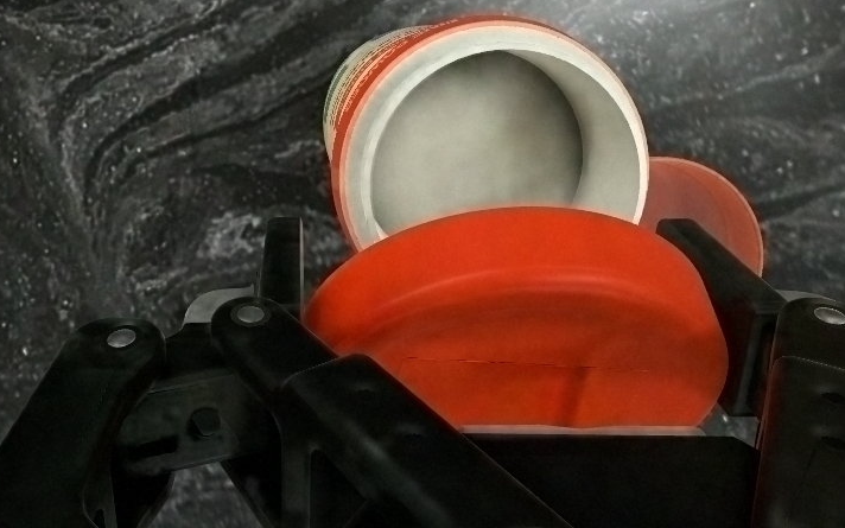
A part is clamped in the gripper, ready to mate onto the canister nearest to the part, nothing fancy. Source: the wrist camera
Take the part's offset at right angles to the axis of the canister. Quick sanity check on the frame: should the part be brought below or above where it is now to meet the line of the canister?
Above

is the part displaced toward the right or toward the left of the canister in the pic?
toward the left

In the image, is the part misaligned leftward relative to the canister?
Yes

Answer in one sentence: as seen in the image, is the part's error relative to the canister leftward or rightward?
Its error is leftward.

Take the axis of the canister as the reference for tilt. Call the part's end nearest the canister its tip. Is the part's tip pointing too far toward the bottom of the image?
No
